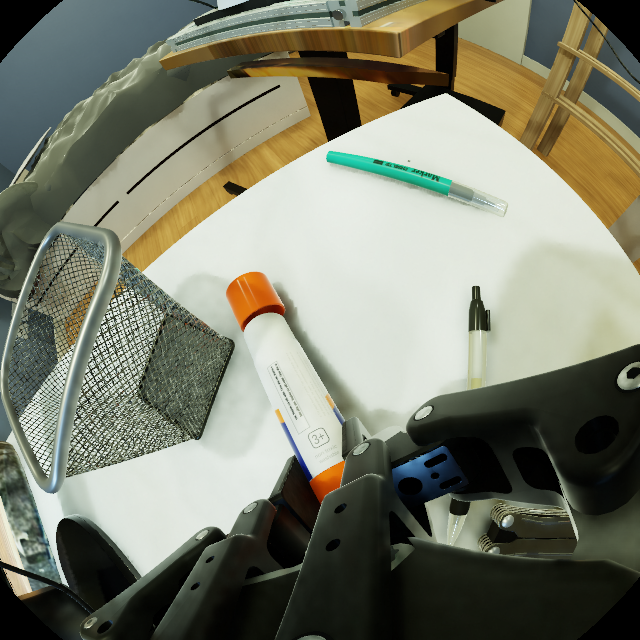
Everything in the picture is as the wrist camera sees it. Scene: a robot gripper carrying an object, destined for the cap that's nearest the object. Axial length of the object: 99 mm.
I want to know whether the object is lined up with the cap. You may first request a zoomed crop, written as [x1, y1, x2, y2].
[170, 270, 370, 470]
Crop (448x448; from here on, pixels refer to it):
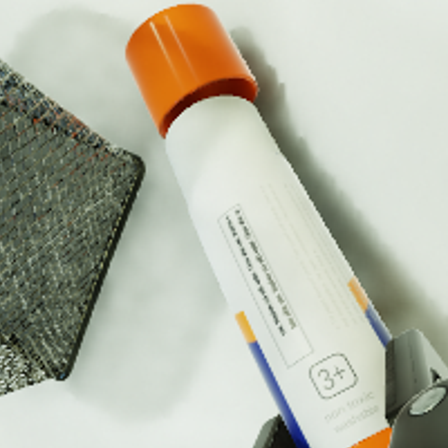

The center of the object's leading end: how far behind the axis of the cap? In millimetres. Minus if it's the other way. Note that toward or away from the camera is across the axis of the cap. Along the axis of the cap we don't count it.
2.3

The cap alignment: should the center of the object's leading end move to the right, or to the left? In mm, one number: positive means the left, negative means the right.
-1.9

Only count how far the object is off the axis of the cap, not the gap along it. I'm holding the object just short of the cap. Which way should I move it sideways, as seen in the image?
Right.
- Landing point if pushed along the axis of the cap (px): (204, 118)
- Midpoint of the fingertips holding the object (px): (371, 420)
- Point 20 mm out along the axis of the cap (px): (245, 178)
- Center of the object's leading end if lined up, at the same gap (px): (218, 127)
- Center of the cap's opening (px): (209, 111)
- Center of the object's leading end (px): (213, 134)
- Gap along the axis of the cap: 5.0 mm
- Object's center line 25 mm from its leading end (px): (249, 210)

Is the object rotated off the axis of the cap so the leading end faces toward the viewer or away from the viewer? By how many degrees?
17.1° away
